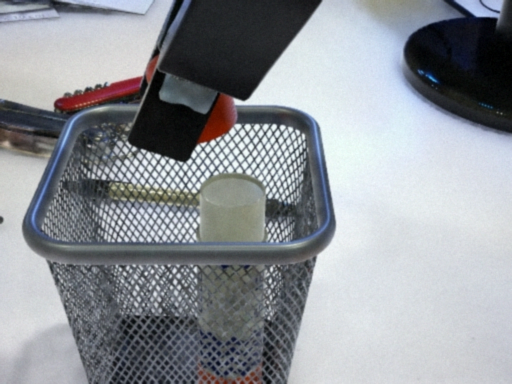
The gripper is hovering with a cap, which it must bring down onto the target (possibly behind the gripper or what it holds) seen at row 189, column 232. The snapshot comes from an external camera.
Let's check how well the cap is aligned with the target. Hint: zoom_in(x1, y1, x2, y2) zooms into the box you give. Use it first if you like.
zoom_in(100, 50, 300, 250)
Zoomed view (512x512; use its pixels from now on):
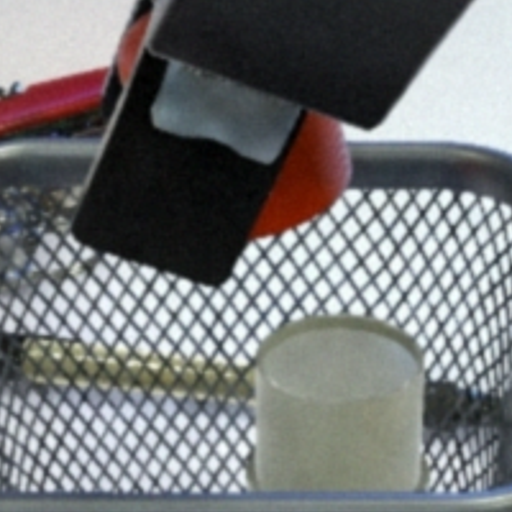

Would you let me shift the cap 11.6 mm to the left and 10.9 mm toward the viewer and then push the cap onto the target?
No. That move goes the wrong way. Tilt the cap's upper end 12° to the right and 5° away from the viewer, pivoting on its leading end. Move the cap 11.6 mm to the right and 10.9 mm toward the viewer. Then push it straight on.

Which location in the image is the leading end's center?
(255, 185)

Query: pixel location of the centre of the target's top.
(340, 356)

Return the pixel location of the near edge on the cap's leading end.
(255, 241)

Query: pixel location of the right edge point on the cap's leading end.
(352, 168)

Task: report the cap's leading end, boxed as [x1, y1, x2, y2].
[159, 131, 352, 244]

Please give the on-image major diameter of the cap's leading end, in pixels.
197 px

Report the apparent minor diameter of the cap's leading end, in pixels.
104 px

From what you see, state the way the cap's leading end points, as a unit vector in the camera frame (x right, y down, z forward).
[0.17, 0.77, 0.61]

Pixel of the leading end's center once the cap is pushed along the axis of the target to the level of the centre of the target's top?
(257, 315)
